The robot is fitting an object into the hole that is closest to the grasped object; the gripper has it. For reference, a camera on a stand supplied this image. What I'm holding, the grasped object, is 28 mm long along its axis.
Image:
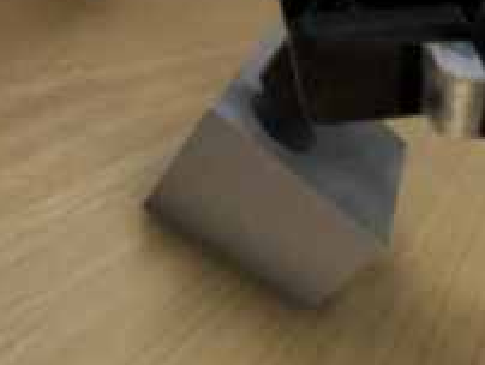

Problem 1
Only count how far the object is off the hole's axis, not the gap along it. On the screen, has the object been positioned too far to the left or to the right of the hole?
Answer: It has been positioned too far to the left.
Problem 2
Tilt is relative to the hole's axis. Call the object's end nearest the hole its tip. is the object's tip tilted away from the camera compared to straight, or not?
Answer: no
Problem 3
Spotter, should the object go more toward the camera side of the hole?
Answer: No
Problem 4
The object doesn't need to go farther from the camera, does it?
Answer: Yes, it does.
